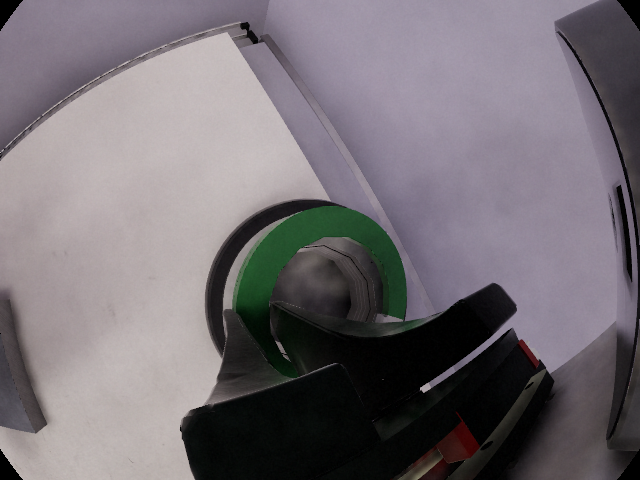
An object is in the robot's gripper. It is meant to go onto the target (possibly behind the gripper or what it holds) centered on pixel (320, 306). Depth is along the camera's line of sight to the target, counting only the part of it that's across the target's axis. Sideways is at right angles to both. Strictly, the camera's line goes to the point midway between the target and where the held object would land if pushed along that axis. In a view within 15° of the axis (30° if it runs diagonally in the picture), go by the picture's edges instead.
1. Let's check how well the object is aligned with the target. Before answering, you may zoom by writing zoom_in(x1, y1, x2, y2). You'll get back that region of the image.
zoom_in(70, 100, 450, 480)
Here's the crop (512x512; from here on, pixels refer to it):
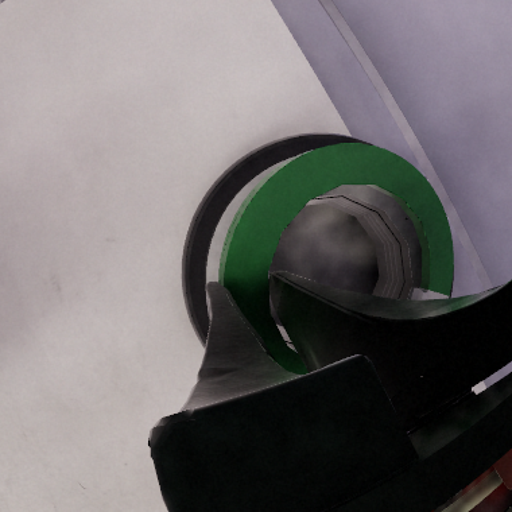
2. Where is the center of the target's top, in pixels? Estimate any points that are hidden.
(337, 277)
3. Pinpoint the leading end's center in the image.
(347, 275)
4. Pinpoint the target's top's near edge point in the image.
(210, 230)
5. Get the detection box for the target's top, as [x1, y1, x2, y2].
[202, 147, 448, 398]
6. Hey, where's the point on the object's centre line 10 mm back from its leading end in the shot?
(359, 279)
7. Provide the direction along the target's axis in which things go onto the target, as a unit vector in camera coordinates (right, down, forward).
[-0.28, 0.14, 0.95]
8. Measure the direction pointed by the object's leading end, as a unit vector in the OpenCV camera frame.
[-0.49, 0.03, 0.87]
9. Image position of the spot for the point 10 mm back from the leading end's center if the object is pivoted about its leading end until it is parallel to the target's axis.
(354, 277)
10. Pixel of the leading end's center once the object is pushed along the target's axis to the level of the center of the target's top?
(337, 272)
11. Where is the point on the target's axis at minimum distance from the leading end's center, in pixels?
(348, 281)
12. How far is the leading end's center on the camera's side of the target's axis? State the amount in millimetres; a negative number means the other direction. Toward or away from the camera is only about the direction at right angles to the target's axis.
1
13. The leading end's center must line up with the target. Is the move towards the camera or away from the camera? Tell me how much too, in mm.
Away, 1 mm
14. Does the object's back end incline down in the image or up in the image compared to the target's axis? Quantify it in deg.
Down, 1°
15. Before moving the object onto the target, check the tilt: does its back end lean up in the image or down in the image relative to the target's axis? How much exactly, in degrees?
Down, 1°
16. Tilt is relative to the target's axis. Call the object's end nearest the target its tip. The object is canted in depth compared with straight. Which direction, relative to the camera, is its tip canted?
Toward the camera
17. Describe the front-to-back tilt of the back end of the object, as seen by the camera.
Leaning away from the camera
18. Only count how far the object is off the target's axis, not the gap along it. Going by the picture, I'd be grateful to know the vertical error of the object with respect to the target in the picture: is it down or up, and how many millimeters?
Up, 3 mm
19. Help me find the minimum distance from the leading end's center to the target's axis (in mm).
3 mm
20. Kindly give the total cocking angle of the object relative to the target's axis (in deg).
14°
